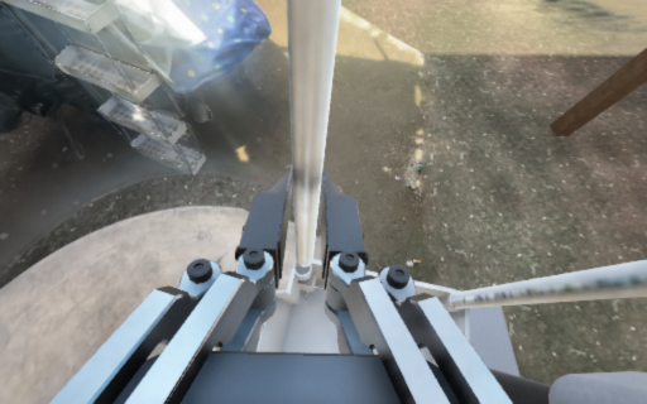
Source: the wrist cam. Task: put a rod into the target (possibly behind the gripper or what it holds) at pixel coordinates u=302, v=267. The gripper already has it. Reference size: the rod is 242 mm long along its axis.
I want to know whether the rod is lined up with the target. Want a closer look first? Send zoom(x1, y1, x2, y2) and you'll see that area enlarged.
zoom(230, 170, 360, 300)
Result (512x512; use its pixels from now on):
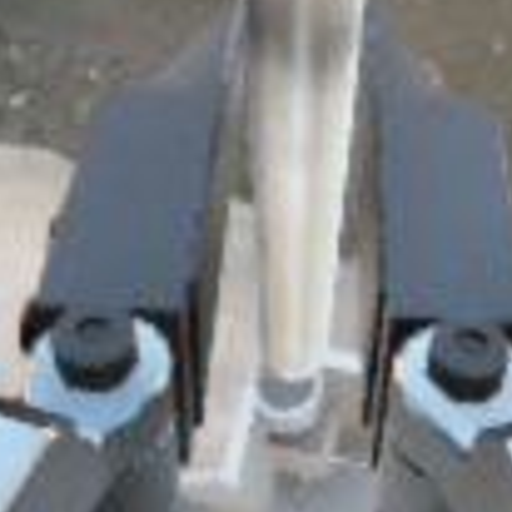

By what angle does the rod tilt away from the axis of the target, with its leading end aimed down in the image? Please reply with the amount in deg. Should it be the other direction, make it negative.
9.4

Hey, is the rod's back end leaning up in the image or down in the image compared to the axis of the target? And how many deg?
up, 9.4 deg

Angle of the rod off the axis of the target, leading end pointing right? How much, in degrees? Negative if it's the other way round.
-1.3

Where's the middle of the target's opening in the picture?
(284, 380)

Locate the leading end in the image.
(292, 350)

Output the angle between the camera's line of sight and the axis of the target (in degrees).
9.8 deg

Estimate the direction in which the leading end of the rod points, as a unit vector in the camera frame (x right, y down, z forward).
[-0.07, 0.54, 0.84]

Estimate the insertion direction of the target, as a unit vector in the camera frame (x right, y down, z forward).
[-0.05, 0.40, 0.92]

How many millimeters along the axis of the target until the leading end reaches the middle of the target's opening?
Can't tell exactly when looking along the axis: probably 21 to 49 mm. A look from the side would help.

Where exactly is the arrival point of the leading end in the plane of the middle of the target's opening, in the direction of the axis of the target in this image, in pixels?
(294, 379)

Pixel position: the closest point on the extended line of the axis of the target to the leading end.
(280, 350)
